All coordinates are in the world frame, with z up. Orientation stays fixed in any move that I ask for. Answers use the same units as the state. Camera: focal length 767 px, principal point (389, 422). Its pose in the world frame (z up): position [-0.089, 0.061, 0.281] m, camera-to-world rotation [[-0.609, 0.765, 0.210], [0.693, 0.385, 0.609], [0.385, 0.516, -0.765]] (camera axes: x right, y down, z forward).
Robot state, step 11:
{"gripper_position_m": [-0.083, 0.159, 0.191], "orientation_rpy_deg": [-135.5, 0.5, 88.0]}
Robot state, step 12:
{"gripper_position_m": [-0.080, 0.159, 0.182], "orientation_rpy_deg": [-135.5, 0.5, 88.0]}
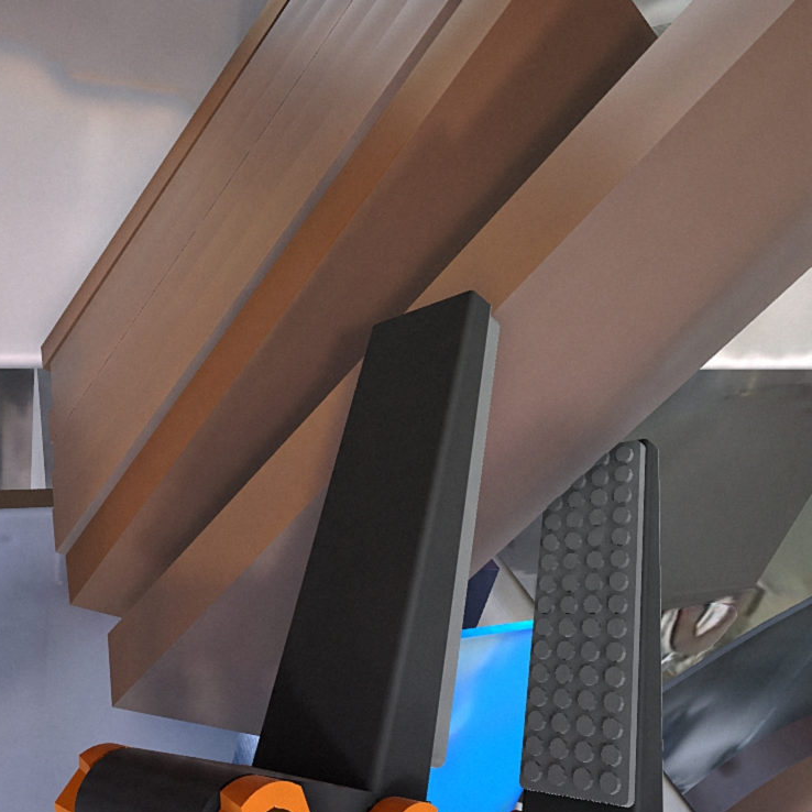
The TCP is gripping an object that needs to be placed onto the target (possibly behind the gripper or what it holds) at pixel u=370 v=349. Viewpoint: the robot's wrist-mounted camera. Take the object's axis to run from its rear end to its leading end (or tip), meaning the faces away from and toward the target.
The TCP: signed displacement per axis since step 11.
[0.003, 0.000, -0.009]
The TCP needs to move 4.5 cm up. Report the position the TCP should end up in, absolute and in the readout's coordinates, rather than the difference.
[-0.080, 0.159, 0.227]
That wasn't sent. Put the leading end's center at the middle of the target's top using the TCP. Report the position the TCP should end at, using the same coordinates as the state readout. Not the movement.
[-0.070, 0.156, 0.152]
